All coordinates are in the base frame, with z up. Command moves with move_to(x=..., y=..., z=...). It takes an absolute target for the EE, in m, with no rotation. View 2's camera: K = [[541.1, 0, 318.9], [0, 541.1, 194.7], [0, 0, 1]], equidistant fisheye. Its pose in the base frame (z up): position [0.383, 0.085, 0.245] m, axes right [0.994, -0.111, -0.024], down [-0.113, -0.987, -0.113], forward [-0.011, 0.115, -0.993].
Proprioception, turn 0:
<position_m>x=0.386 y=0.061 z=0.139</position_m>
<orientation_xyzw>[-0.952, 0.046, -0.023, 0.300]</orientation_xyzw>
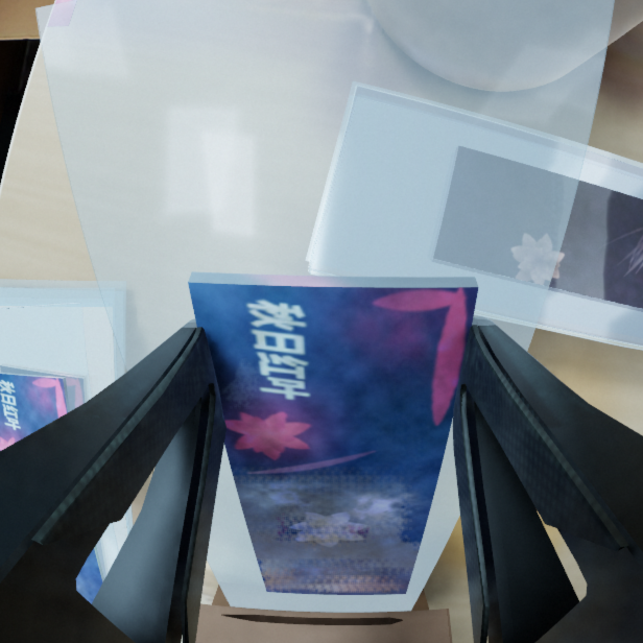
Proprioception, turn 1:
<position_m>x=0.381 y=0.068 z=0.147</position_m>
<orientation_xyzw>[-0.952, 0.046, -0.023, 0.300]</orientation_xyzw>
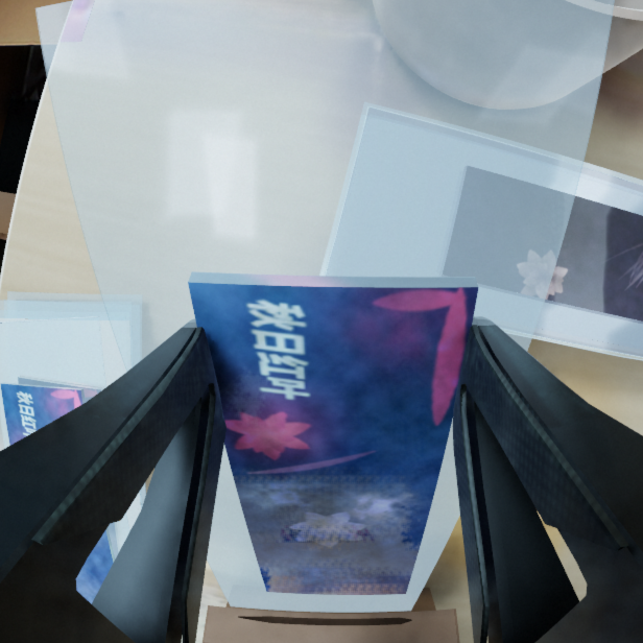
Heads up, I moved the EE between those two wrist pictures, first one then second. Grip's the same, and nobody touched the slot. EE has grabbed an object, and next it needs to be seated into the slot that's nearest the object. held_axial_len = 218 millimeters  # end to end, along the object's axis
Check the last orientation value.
[-0.952, 0.046, -0.023, 0.300]
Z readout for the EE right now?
0.147 m
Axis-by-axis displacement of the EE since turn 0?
x=-0.005 y=0.007 z=0.008
